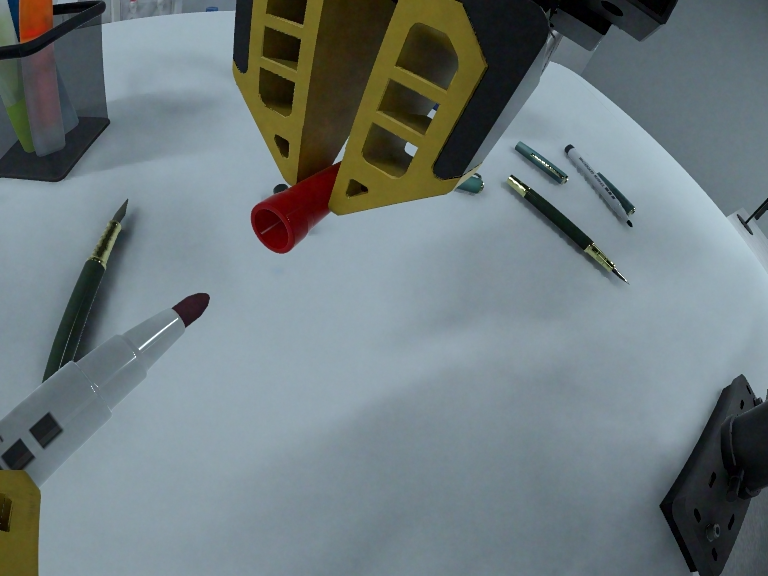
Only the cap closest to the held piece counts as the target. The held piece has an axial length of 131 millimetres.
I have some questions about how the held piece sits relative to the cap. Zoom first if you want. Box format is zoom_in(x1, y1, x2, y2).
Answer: zoom_in(50, 150, 410, 510)
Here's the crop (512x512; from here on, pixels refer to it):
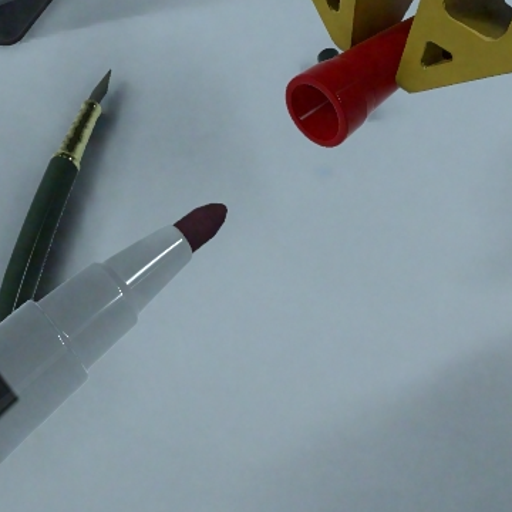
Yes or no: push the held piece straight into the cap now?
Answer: No. Swing the held piece's back end 3° down in the image and 5° farther from the camera, pivoting on its leading end. Move the held piece 3 mm up in the image and 4 mm farther from the camera. Then push it straight in.
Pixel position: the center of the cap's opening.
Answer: [313, 113]
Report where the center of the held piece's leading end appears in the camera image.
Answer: [224, 207]
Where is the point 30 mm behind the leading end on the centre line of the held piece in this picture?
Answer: [53, 344]
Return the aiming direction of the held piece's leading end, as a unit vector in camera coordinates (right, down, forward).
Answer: [0.44, -0.51, 0.74]
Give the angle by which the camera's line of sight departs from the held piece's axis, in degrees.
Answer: 63°
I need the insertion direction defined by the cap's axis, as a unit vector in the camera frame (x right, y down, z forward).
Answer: [0.47, -0.57, 0.67]
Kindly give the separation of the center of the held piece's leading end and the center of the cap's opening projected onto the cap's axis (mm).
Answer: 25 mm
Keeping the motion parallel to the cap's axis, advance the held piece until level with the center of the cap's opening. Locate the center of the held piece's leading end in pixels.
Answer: [335, 118]
